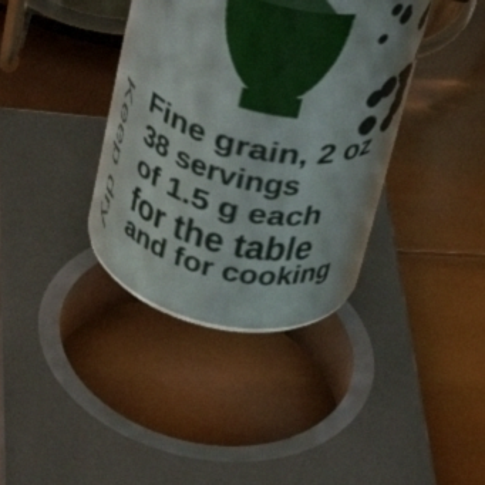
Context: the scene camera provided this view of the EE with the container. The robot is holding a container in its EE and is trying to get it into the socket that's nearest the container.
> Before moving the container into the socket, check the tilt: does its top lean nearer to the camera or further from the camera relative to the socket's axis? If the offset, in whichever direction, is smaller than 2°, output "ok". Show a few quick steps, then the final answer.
If it were straight, the container would be seen about 50° from end-on
It's seen about 55° from end-on
Its top leans 55 - 50 = 5° further from the camera, so its leading end points nearer to the camera
So: further
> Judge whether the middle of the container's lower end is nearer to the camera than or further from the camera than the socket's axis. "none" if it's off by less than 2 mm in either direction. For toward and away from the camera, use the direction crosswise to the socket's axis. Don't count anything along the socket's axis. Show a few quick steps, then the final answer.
Leading end at (222, 251), socket at (207, 340)
Gap along the axis ≈ 13.5 mm
Pushed straight in, it lands at (207, 318)
Its miss has a component of 21.7 px further from the camera
Scale that way ≈ 4.38 px/mm
Offset = 21.7 / 4.38 = 5.0 mm
So: further
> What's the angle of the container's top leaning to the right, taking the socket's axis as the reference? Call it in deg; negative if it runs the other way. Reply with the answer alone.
0
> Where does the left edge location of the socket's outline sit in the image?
(61, 306)
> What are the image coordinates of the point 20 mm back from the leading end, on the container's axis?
(249, 141)
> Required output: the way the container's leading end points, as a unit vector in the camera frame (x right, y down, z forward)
[-0.23, 0.77, 0.60]
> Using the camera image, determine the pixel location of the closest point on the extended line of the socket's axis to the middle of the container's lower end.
(223, 274)
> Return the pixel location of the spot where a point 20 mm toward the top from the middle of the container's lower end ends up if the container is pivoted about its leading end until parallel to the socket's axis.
(246, 148)
